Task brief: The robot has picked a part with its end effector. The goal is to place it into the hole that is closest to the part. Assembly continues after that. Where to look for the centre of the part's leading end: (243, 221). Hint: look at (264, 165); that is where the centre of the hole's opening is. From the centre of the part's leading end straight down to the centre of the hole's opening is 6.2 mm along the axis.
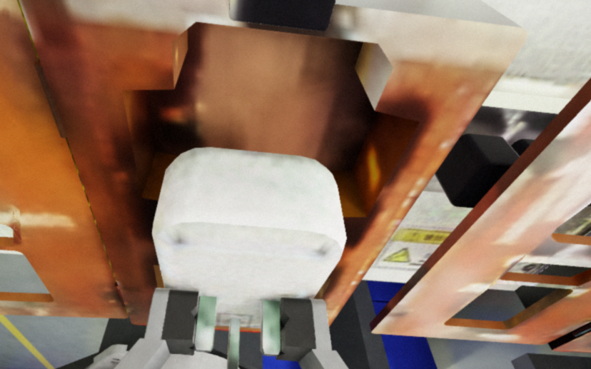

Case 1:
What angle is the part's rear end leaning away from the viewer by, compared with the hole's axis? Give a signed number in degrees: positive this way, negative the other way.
+6
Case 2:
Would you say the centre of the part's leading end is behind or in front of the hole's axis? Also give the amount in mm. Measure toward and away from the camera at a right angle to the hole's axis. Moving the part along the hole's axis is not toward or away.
Behind, 23.2 mm
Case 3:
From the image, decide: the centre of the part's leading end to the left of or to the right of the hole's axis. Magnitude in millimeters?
Left, 7.8 mm
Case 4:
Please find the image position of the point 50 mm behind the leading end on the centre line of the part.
(238, 351)
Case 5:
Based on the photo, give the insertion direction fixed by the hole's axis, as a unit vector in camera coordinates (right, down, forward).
[0.02, -0.75, 0.66]
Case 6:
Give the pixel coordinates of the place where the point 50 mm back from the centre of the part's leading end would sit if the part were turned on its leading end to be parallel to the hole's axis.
(240, 345)
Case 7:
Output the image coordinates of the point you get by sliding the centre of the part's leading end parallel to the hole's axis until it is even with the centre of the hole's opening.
(243, 210)
